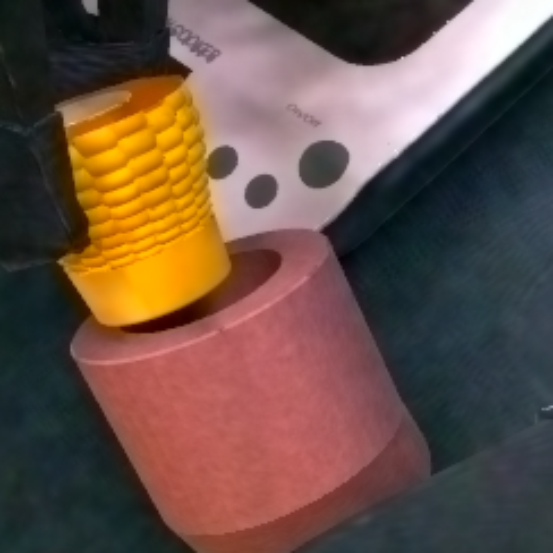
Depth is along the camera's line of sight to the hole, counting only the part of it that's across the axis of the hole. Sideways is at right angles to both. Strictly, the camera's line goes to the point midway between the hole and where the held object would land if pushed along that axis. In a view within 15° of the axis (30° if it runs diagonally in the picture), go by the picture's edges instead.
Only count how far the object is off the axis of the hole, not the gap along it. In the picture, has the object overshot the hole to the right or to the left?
It has overshot to the left.
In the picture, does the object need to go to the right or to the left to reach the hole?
It needs to go to the right.
